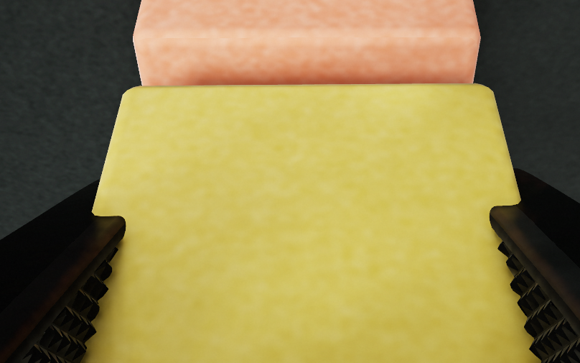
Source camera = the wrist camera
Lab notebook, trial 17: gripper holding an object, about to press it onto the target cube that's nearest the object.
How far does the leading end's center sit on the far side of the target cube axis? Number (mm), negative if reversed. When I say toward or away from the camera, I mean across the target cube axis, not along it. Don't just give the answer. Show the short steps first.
Leading end at (309, 205), target cube at (306, 156)
Gap along the axis ≈ 6.6 mm
Pushed straight on, it lands at (310, 157)
Its miss has a component of 1.5 px farther from the camera
Scale that way ≈ 5.97 px/mm
Offset = 1.5 / 5.97 = 0.3 mm
=> 0.3

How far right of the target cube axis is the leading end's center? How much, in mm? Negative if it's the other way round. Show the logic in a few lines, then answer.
Leading end at (309, 205), target cube at (306, 156)
Gap along the axis ≈ 6.6 mm
Pushed straight on, it lands at (310, 157)
Its miss has a component of 3.8 px right
Scale that way ≈ 8.99 px/mm
Offset = 3.8 / 8.99 = 0.4 mm
=> 0.4

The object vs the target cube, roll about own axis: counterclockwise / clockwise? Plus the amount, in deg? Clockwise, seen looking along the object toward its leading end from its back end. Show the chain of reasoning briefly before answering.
Across its leading end, its midline runs from (146, 205) to (473, 204)
Matched to the target cube, that would run from (146, 205) to (473, 205)
So it's rolled about 0°
=> 0°

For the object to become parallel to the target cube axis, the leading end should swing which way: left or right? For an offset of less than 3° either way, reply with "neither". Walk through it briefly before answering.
Leading end at (309, 205)
10 mm back along its center line: (308, 282)
If it were straight, that would be at (307, 287)
The difference has a component of 1.6 px right
At about 10.33 px/mm, that's 1.6 / 10.33 = 0.2 mm
Its back end leans asin(0.2 / 10) = 1° that way, so its leading end points left
=> neither

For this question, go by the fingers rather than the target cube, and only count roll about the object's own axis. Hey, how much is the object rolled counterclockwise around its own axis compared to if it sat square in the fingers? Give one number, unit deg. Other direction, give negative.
-1
